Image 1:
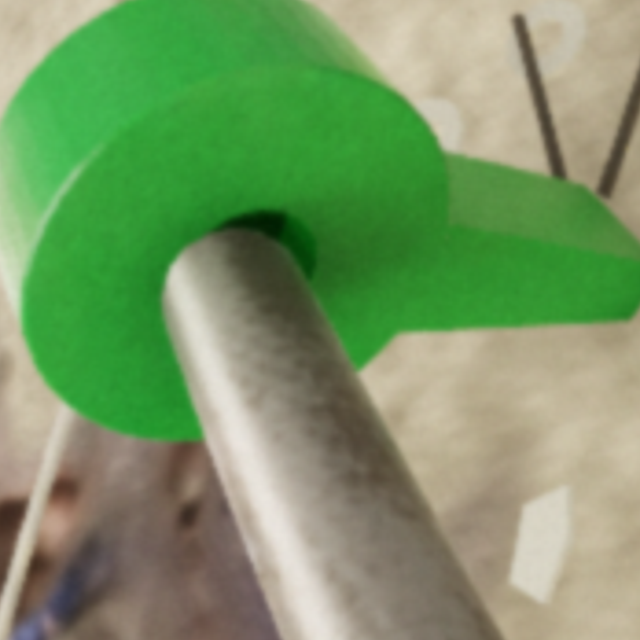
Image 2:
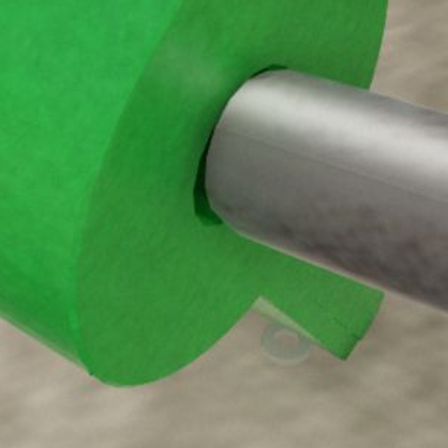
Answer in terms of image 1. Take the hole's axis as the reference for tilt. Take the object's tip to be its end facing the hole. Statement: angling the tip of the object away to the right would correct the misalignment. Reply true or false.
false

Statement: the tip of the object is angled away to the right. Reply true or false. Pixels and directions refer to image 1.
true

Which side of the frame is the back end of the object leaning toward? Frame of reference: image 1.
Left

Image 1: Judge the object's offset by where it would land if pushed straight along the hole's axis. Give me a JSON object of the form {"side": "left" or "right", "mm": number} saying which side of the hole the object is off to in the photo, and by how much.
{"side": "left", "mm": 3.7}

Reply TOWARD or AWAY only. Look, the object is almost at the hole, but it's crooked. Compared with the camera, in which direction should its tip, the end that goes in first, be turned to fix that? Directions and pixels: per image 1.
TOWARD

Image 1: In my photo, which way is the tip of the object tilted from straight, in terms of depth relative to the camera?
Away from the camera

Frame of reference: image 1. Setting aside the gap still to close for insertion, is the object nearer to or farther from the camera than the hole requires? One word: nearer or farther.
nearer

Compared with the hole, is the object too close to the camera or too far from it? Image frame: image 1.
Too close
